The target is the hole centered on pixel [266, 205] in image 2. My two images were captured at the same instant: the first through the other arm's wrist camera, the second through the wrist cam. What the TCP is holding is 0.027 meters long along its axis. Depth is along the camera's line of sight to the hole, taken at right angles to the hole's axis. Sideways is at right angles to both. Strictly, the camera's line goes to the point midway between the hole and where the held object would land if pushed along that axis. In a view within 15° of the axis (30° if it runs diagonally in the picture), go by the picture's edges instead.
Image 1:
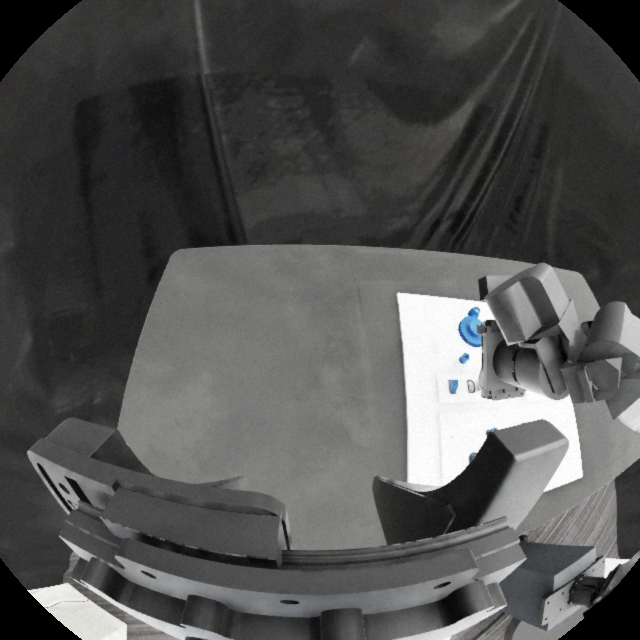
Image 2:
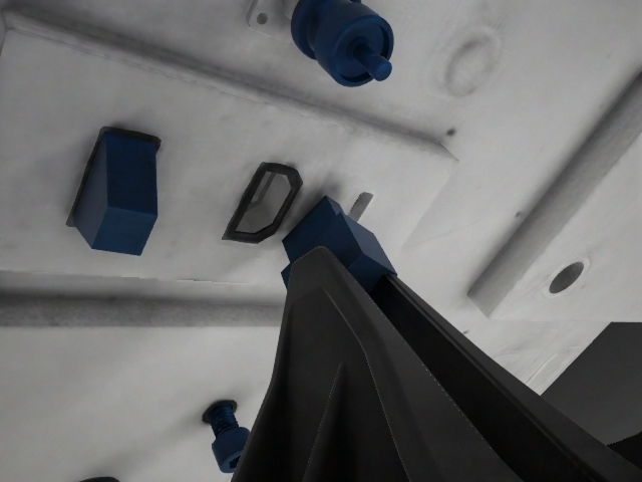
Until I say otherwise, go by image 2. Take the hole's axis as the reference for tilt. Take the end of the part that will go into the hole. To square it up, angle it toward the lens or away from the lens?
Toward the lens
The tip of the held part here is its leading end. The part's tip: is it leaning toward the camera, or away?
away
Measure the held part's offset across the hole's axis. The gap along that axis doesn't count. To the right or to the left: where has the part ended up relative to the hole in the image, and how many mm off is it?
To the right, 7 mm
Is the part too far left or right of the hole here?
right
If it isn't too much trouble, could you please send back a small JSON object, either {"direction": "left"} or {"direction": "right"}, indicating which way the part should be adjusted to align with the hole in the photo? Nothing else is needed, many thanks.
{"direction": "left"}
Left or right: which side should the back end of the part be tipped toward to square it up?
Right
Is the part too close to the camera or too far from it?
Too far
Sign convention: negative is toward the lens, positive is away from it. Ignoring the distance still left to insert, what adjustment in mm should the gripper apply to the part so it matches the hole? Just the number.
-12
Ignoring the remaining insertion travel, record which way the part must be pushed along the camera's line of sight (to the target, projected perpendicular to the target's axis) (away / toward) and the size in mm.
Toward, 12 mm
